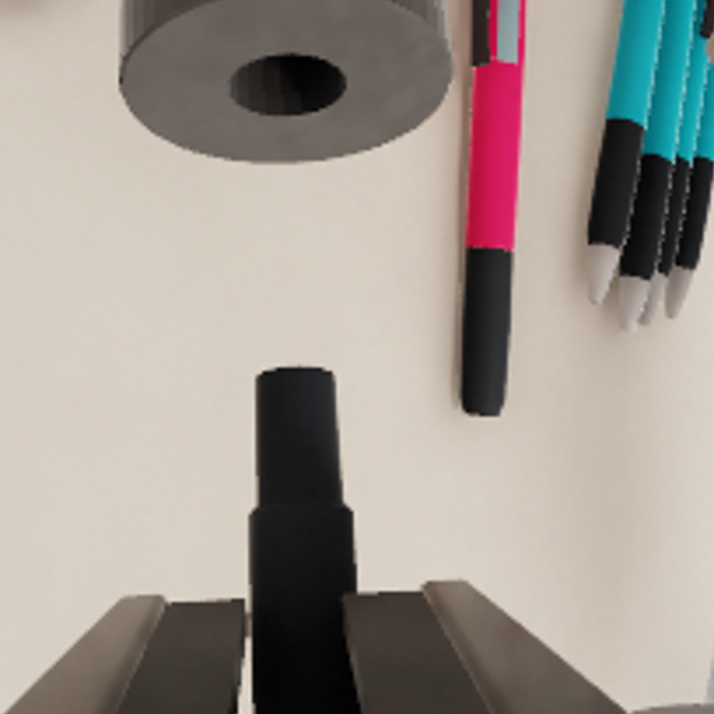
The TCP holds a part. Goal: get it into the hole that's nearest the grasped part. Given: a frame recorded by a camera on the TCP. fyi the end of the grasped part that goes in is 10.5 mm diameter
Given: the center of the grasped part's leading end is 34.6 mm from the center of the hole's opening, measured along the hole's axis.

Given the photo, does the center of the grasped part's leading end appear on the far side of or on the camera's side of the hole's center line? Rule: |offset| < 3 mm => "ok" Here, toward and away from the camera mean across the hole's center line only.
ok
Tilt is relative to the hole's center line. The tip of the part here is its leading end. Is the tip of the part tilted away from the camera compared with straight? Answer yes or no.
no
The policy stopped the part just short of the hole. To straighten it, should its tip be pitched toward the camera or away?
Its tip should be pitched away from the camera.
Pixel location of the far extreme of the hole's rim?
[288, 116]
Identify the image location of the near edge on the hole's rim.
[285, 53]
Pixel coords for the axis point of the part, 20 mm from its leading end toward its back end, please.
[303, 574]
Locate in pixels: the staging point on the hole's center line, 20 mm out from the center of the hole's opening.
[295, 244]
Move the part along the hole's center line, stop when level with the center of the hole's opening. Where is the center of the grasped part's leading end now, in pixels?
[281, 89]
